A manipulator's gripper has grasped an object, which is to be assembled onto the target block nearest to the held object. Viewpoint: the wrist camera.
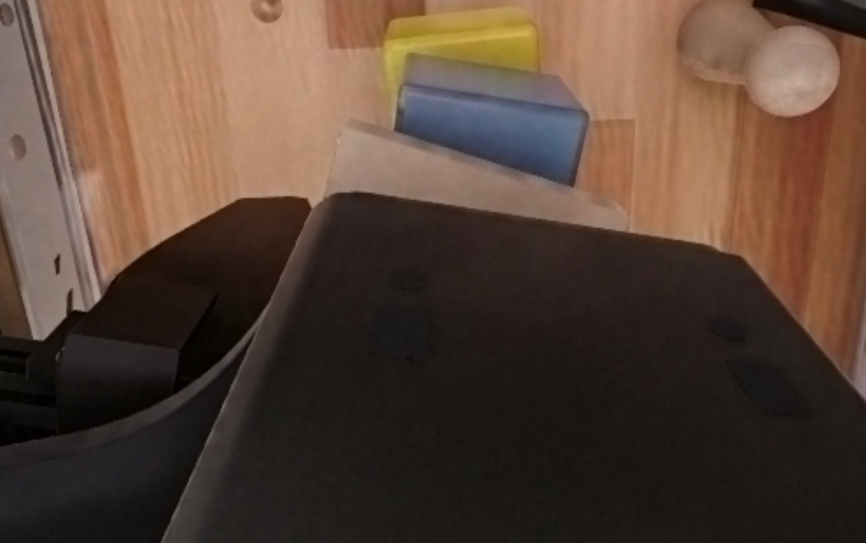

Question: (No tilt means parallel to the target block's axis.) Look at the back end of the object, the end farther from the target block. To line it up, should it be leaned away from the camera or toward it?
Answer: Away
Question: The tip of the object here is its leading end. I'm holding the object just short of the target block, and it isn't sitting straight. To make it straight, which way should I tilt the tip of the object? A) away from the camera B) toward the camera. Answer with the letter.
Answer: B
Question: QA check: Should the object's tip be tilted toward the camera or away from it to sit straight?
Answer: The tip should be tilted 7° toward the camera.
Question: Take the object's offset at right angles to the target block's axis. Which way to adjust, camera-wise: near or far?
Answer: Far.
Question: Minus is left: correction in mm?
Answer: 3.0 mm
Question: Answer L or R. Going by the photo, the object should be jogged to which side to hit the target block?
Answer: R
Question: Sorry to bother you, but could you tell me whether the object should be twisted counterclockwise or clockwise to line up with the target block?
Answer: Counterclockwise
